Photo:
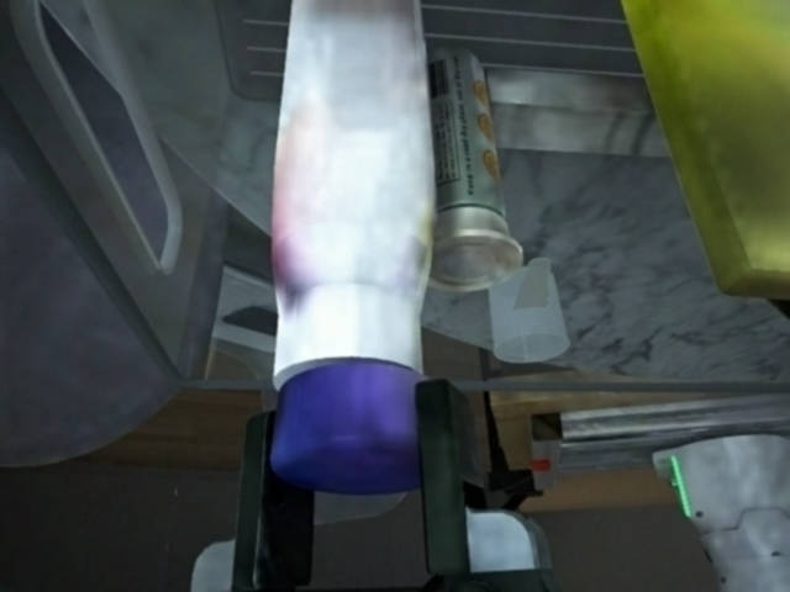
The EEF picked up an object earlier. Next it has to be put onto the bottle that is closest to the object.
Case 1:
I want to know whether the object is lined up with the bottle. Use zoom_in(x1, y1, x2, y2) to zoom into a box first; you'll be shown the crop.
zoom_in(200, 210, 520, 530)
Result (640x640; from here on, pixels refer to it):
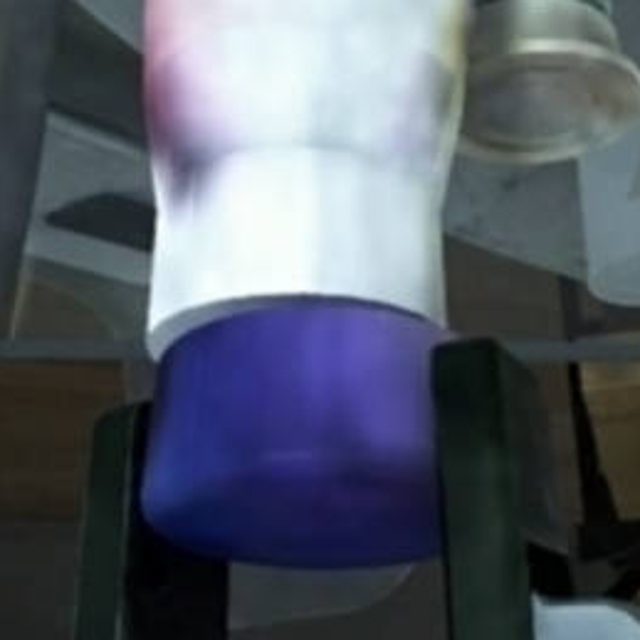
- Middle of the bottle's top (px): (298, 349)
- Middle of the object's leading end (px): (323, 376)
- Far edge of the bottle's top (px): (299, 394)
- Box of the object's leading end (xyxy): [157, 301, 488, 434]
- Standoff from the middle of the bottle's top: 3.2 mm
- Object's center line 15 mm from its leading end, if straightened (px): (323, 503)
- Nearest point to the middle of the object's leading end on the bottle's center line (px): (297, 375)
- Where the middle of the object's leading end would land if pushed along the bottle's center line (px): (323, 351)
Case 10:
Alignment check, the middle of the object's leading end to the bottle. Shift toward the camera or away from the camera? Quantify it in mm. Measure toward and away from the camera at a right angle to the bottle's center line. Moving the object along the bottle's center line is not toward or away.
Toward, 0.5 mm
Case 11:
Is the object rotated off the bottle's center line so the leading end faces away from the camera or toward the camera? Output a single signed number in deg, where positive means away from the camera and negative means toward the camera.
5
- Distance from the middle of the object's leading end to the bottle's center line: 3.1 mm
